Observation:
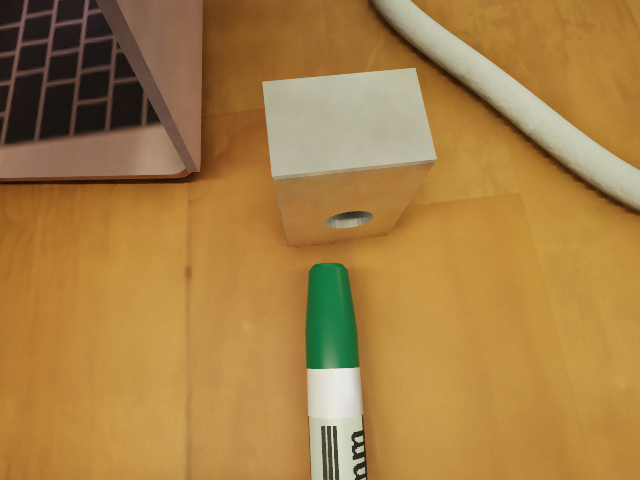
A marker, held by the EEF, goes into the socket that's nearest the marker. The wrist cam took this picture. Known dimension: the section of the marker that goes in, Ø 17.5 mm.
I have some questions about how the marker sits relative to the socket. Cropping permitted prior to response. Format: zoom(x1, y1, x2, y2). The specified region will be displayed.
zoom(190, 110, 560, 480)
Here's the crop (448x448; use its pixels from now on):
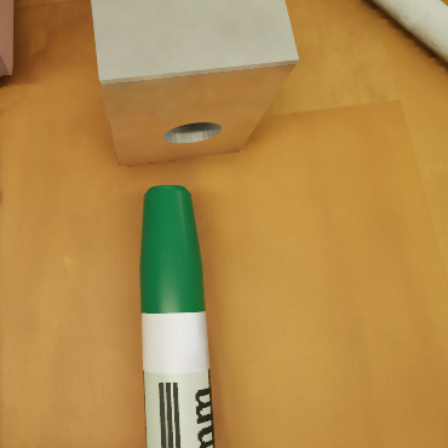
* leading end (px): (167, 189)
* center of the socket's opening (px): (192, 133)
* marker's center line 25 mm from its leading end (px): (170, 277)
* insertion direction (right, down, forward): [-0.13, -0.95, 0.28]
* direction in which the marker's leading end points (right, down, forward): [-0.03, -0.96, 0.28]
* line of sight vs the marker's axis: 78°
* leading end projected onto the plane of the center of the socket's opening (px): (159, 132)
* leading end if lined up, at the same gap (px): (201, 187)
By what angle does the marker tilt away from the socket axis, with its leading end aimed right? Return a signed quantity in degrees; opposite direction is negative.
+6
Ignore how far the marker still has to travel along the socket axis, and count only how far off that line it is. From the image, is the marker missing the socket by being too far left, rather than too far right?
Yes
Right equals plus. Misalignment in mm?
-10 mm
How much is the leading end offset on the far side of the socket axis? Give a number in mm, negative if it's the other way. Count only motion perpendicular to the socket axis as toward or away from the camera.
-5
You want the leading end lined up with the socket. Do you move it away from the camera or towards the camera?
away
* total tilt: 6°
